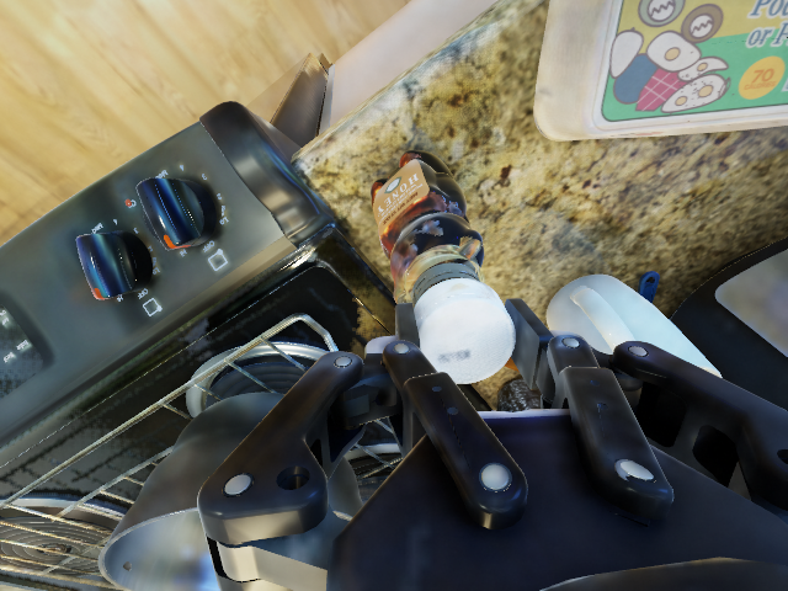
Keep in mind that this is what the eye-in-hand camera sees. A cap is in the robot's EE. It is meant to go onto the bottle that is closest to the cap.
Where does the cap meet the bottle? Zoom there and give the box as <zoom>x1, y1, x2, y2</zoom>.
<zoom>400, 230, 560, 390</zoom>
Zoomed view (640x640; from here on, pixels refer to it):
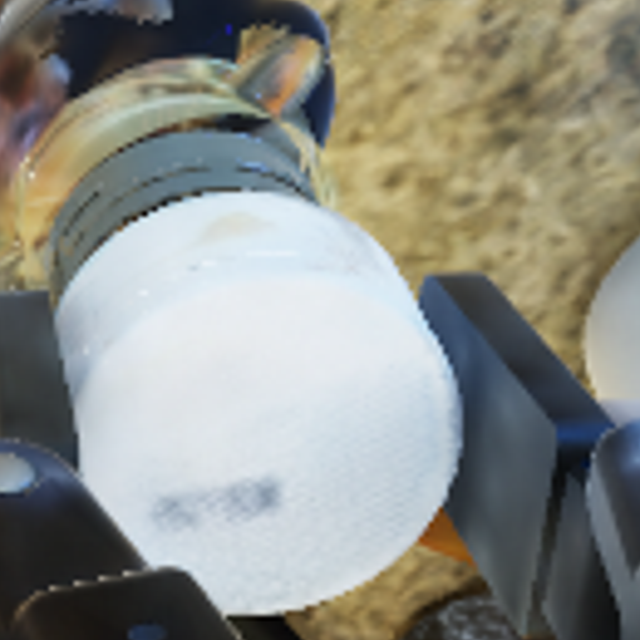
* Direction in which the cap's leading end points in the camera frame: [-0.03, -0.42, 0.91]
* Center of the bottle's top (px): x=202, y=302
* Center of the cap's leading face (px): x=229, y=363

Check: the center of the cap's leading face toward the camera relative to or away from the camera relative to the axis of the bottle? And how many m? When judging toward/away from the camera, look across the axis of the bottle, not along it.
Toward, 0.0029 m

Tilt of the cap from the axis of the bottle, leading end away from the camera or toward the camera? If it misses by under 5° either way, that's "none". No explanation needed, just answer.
Away
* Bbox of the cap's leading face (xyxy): [43, 189, 415, 520]
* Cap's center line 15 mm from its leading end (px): x=256, y=434
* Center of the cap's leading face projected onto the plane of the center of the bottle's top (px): x=200, y=282
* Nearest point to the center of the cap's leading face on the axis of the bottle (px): x=230, y=383
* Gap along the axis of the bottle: 0.0144 m
